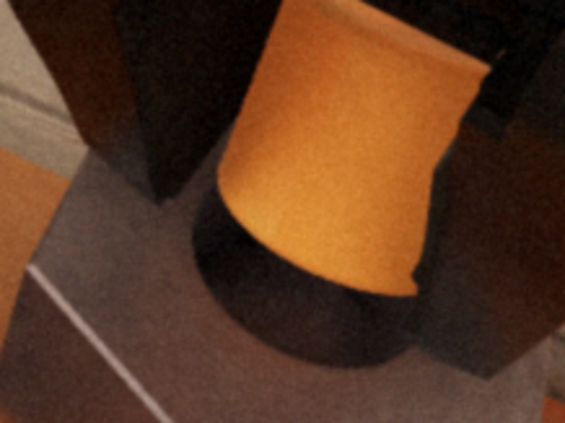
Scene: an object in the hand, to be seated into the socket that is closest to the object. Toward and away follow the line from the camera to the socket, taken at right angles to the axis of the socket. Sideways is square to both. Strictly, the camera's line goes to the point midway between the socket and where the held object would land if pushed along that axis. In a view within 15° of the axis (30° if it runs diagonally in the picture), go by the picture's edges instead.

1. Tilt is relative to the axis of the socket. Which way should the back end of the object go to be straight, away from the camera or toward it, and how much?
Toward the camera, 19 degrees.
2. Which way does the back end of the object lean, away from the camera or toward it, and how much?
Away from the camera, 19 degrees.
